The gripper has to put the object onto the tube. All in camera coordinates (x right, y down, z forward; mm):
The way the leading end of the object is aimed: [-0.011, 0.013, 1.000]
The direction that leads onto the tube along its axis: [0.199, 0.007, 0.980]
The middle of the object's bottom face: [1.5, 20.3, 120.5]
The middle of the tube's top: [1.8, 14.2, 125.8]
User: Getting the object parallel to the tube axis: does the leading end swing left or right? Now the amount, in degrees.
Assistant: 12 degrees right
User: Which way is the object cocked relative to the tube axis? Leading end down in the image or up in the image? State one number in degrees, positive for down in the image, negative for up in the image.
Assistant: 0
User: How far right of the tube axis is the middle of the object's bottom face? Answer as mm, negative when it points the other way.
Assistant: 0.8
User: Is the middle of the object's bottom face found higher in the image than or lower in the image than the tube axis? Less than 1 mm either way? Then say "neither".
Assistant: Lower
